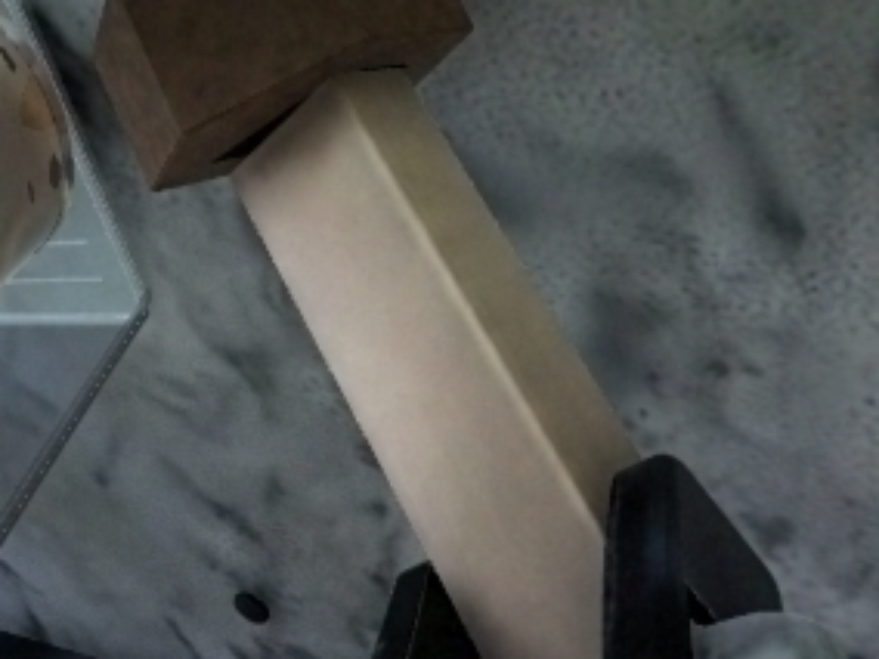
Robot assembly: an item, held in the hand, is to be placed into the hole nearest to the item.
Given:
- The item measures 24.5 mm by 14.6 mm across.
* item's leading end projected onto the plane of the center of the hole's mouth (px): [306, 108]
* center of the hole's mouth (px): [309, 113]
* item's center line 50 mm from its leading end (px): [508, 464]
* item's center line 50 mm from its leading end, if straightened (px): [482, 472]
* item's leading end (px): [313, 121]
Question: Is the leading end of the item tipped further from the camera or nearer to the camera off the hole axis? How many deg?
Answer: further, 7 deg
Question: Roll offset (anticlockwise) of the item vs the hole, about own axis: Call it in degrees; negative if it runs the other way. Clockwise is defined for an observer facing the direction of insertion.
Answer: 3
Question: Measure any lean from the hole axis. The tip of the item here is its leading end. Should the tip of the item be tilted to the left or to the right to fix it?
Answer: The tip should be tilted to the right.
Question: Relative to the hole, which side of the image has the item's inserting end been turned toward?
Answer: Left
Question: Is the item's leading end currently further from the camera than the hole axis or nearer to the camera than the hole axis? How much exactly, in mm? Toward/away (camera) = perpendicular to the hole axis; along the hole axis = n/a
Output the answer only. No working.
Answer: nearer, 4.0 mm
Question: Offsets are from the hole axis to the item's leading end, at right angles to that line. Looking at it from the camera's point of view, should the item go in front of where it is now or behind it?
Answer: behind
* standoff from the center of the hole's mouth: 2.0 mm
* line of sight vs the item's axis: 71 deg
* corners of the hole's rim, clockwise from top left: [209, 163], [340, 72], [411, 62], [283, 147]
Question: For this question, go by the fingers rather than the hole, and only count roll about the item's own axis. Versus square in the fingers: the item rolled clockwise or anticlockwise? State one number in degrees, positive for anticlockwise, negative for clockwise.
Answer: 12
